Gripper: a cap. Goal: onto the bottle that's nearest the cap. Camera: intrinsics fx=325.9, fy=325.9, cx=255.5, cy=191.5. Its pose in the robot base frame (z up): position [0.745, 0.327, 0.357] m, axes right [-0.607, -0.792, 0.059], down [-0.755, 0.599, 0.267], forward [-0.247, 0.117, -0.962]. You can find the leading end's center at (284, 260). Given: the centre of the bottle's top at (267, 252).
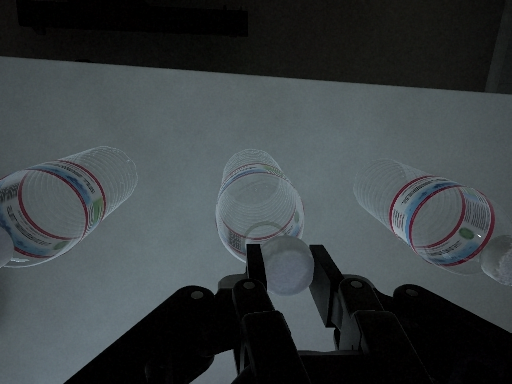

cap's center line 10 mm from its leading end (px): (286, 270)
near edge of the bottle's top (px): (262, 233)
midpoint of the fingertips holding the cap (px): (283, 261)
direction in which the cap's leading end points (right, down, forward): [-0.05, -0.30, 0.95]
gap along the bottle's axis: 14.6 mm
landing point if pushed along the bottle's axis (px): (280, 247)
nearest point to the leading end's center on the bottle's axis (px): (270, 264)
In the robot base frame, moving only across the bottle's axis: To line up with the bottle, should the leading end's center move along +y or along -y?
+y
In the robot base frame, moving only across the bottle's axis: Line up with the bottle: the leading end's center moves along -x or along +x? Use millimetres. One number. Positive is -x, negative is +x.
-2.4
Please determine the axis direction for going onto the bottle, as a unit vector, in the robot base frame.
[0.00, 0.00, -1.00]
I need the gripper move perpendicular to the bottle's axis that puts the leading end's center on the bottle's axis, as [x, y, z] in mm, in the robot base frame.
[2.4, 7.0, 0.0]
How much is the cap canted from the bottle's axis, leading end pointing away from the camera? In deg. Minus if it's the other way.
-2.0
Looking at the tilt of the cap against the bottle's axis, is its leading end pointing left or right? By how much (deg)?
right, 0.9 degrees
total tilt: 2.2 degrees
